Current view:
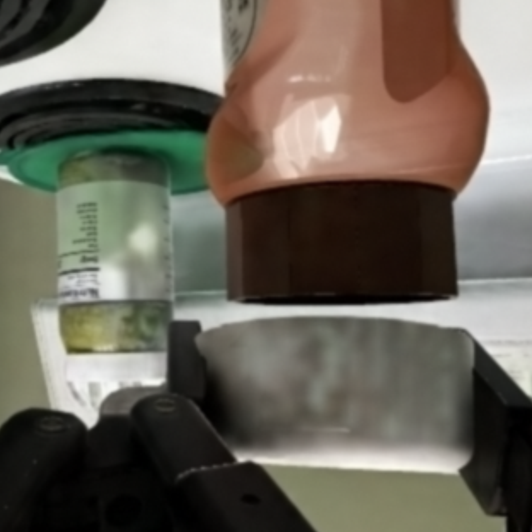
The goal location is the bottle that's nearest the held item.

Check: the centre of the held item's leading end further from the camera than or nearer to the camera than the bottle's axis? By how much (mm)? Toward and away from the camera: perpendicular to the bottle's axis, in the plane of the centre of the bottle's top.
Can't tell exactly from this view: probably between 29 mm nearer and 1 mm nearer. I'd look again from closer, or from another side.

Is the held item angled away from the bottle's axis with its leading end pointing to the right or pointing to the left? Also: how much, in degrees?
Right, 0.2 deg

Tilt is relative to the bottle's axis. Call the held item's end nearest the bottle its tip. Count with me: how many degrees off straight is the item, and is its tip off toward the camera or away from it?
10.0 degrees, away from the camera.

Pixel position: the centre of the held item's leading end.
x=327, y=342

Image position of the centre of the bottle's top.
x=339, y=300

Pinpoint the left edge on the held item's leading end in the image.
x=196, y=341

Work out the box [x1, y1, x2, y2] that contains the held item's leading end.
[194, 314, 472, 362]

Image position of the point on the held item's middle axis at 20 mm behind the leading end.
x=329, y=443

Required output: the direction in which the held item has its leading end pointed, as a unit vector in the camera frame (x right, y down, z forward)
[0.05, -0.95, 0.30]

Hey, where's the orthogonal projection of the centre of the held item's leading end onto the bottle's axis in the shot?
x=341, y=342

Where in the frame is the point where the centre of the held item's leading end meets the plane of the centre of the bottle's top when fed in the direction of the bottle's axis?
x=325, y=298
